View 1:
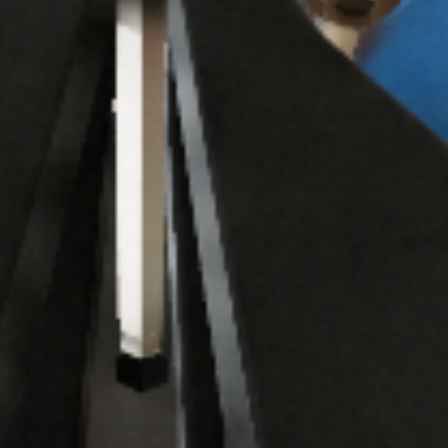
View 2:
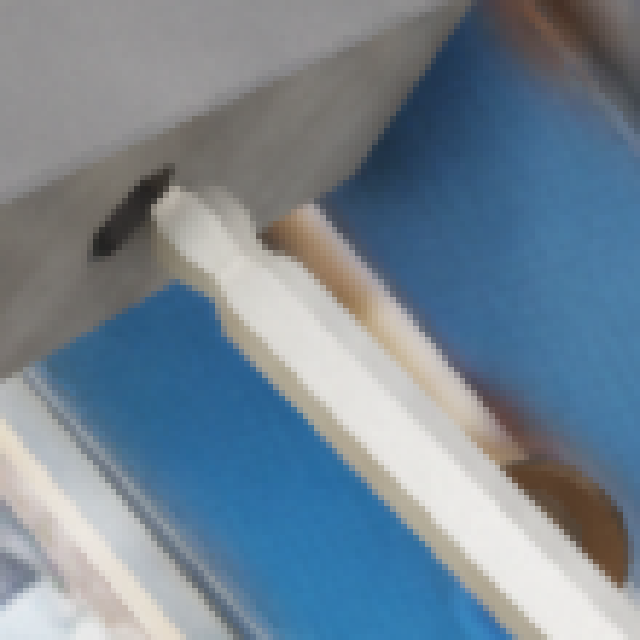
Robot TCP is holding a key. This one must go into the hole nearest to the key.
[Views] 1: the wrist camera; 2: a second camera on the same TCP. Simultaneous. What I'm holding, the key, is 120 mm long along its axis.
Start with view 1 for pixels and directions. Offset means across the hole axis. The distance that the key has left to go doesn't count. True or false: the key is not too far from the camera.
False

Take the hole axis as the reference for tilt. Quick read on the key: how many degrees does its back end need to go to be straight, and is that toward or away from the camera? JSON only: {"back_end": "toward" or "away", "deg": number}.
{"back_end": "away", "deg": 9}
